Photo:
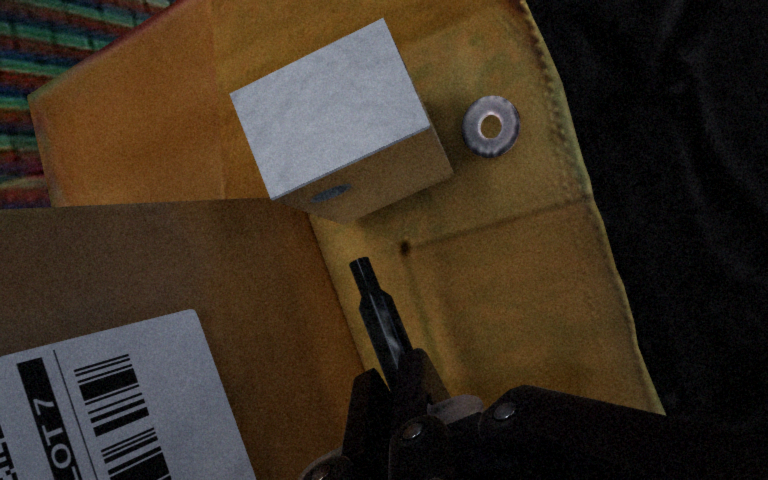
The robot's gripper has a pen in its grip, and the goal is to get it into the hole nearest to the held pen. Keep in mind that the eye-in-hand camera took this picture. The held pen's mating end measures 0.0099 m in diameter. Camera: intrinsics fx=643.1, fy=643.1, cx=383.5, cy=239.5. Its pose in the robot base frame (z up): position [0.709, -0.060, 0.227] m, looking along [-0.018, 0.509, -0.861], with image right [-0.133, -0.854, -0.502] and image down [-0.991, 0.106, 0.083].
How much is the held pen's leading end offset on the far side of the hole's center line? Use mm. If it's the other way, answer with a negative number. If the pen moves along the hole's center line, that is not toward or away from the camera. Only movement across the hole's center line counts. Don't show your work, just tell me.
-7.7

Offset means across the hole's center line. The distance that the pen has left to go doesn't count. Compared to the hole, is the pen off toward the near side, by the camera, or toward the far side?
Toward the near side, 7.7 mm.

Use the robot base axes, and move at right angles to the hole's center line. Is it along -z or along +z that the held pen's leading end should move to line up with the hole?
-z

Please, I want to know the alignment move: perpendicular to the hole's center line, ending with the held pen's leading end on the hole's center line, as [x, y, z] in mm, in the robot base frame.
[-1.2, 3.9, -6.5]

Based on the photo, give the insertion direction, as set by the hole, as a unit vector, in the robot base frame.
[0.96, 0.30, 0.00]

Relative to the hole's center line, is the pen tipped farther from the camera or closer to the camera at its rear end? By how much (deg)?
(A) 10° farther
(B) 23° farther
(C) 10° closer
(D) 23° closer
C

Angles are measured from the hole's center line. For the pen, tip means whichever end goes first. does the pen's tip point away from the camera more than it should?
yes

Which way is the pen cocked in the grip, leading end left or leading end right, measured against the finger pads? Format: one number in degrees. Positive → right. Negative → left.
1
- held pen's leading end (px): (358, 261)
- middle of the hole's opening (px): (331, 193)
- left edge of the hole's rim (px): (314, 199)
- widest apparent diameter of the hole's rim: 35 px
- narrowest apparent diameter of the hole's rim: 8 px
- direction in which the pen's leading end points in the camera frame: [-0.36, -0.88, 0.30]
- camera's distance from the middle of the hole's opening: 19.6 cm
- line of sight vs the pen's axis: 74°
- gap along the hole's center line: 23.3 mm
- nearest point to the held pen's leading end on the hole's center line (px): (360, 264)
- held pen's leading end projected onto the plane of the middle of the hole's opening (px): (328, 187)
